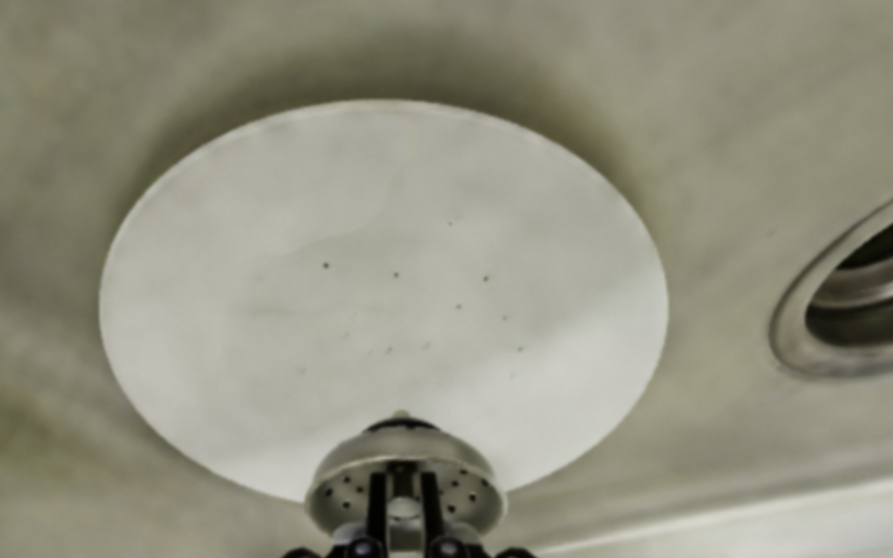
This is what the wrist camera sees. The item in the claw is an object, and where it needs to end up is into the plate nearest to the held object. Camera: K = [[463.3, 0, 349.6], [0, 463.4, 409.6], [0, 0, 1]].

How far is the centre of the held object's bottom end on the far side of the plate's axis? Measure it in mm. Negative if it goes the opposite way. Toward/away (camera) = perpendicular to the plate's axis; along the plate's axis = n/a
10.2

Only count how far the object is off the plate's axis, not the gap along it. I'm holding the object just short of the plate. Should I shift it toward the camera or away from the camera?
I should shift it toward the camera.
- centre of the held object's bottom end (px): (400, 413)
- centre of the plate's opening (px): (380, 395)
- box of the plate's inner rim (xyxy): [129, 129, 655, 506]
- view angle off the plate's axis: 50°
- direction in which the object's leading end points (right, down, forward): [0.05, -0.77, 0.64]
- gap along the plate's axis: 2.4 mm
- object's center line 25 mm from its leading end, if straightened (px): (401, 458)
